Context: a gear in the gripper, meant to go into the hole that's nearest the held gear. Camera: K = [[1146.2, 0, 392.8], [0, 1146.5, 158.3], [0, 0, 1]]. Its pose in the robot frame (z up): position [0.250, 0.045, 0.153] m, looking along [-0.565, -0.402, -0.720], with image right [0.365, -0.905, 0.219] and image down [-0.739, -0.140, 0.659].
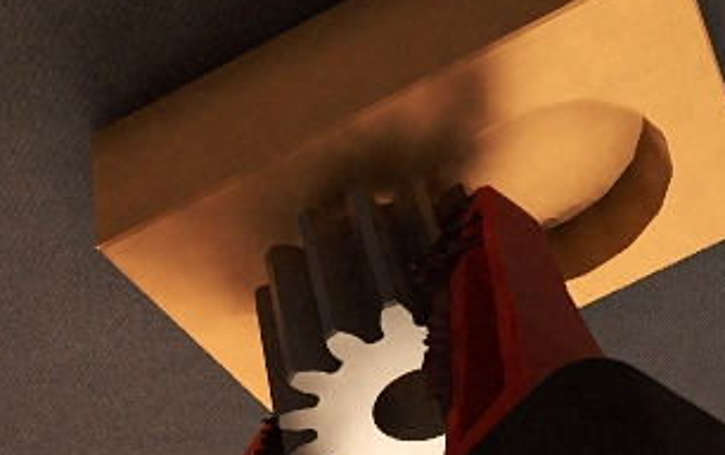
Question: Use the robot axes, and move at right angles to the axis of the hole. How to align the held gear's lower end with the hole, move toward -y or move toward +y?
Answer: -y

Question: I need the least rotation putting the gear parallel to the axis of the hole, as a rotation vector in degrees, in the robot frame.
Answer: [2, -4, 0]

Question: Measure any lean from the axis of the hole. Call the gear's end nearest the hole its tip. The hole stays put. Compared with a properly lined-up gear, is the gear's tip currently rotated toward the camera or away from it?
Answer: The tip is rotated 5° away from the camera.

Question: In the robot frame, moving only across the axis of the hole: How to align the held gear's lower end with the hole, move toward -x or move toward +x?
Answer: +x

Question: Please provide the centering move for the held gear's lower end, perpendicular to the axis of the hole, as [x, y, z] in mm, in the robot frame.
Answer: [12.8, -25.8, 0.0]

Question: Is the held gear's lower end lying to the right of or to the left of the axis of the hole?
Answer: Left

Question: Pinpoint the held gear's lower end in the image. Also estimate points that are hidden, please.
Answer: (389, 280)

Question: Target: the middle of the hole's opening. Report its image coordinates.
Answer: (546, 203)

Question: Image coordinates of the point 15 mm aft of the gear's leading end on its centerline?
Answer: (410, 349)

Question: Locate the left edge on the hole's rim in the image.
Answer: (422, 249)

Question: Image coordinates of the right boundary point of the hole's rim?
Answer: (672, 156)

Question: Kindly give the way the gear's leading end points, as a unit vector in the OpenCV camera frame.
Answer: [-0.21, -0.59, 0.78]

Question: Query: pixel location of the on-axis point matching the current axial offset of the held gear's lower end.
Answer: (564, 241)

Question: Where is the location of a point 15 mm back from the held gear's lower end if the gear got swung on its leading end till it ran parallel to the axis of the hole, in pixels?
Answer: (411, 355)

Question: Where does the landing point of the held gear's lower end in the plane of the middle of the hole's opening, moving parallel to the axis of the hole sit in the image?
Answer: (377, 239)
